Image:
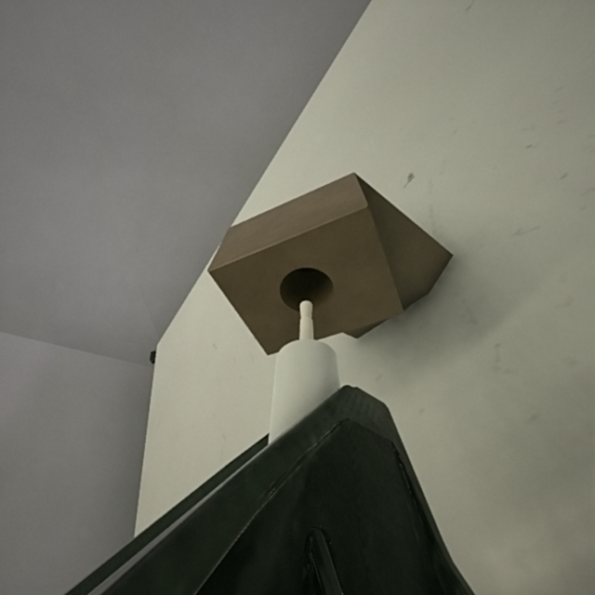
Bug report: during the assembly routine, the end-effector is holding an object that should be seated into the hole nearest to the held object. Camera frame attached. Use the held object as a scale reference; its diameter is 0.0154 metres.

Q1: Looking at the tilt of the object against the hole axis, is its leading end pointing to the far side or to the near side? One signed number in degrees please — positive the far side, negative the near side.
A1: 0

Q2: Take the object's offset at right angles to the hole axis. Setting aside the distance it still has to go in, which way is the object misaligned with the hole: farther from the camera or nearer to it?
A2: Nearer

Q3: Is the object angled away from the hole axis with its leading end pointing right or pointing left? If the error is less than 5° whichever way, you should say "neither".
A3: neither

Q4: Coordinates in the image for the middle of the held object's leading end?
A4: (306, 303)

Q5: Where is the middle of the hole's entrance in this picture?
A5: (306, 291)

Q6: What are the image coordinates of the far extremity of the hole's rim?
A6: (306, 312)

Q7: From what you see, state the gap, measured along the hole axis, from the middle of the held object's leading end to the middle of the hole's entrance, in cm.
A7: 1.43

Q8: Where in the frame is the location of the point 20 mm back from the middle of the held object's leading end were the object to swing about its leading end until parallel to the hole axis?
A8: (305, 348)

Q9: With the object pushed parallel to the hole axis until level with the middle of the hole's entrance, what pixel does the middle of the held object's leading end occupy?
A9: (306, 279)
